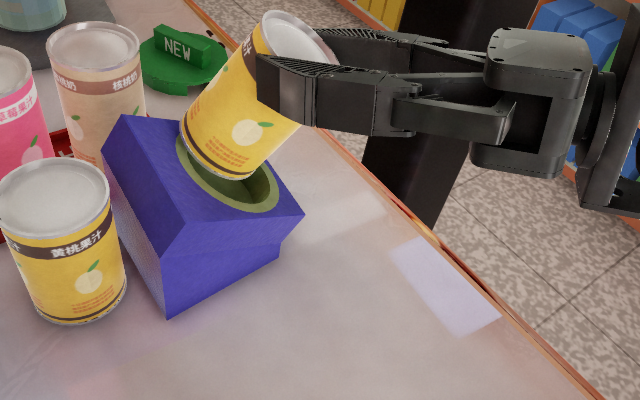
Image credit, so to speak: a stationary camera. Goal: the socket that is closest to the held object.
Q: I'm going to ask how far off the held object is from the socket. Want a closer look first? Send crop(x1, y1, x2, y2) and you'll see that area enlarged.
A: crop(80, 0, 420, 340)
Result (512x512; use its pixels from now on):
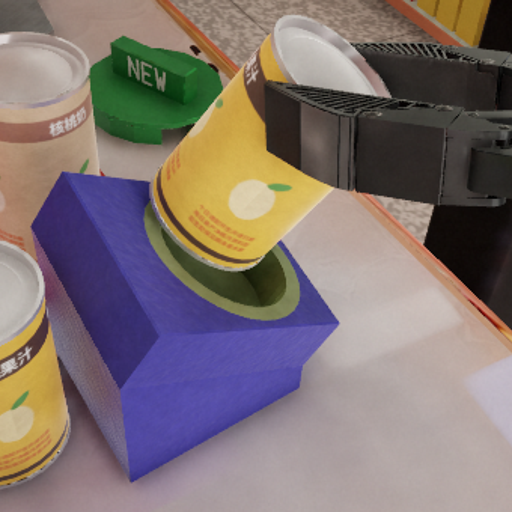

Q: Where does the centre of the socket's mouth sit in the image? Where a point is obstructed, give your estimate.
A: [225, 252]

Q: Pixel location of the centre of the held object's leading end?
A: [210, 214]

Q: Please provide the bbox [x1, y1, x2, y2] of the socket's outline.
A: [160, 201, 286, 306]

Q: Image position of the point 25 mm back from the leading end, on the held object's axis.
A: [241, 181]

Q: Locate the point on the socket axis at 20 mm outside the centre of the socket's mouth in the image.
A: [249, 221]

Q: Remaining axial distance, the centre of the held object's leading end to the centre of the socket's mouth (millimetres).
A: 6 mm

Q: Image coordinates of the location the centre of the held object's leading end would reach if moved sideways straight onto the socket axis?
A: [232, 243]

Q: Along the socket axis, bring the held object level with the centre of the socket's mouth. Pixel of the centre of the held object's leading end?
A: [203, 224]

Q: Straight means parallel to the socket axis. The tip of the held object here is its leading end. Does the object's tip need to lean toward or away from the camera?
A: It needs to lean toward the camera.

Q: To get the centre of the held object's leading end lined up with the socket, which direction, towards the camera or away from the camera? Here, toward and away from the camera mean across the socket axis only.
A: towards

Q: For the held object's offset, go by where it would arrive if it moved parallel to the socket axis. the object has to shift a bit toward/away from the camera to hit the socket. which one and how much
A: toward, 9 mm

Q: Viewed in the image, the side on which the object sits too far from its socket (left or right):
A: Left

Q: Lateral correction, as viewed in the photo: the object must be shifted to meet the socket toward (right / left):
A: Right

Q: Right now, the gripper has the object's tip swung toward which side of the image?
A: Left

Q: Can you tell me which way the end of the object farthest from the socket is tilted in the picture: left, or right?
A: Right
